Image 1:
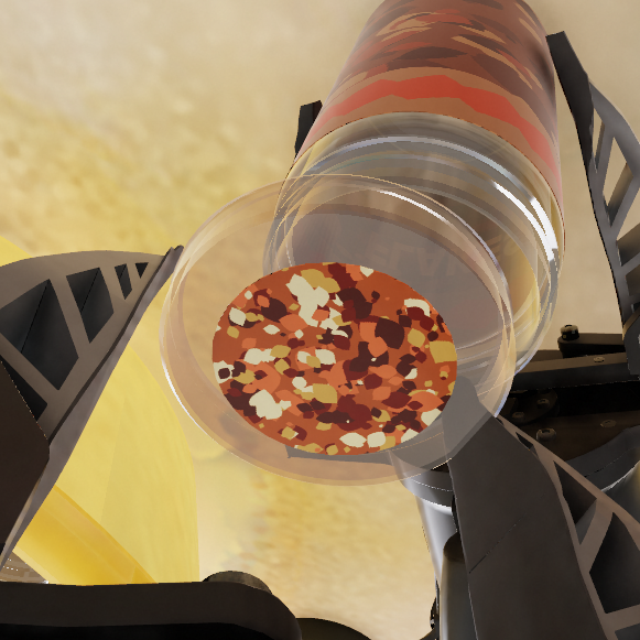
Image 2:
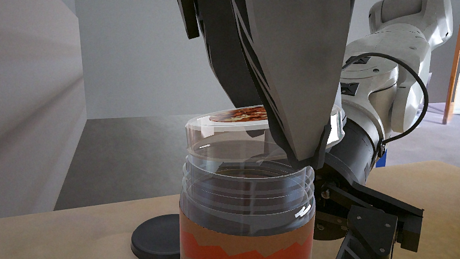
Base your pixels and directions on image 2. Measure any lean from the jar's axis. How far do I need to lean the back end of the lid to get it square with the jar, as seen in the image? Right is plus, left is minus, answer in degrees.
8°

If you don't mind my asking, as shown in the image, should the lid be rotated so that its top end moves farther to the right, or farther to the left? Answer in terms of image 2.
Its top end should move 8° farther to the right.

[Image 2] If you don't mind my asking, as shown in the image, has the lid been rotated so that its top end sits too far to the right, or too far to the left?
Its top end sits 8° too far to the left.

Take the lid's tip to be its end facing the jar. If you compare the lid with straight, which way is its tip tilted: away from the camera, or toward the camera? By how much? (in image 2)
Toward the camera, 3 degrees

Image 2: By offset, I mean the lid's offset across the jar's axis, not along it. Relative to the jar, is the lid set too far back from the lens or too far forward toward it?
Too far forward toward the lens, 8.8 mm.

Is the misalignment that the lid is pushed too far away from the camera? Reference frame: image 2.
No

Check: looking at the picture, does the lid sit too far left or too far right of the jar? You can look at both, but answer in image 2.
Too far right

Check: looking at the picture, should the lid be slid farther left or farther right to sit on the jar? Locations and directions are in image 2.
Farther left

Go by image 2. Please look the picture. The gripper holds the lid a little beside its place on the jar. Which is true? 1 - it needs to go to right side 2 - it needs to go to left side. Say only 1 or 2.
2
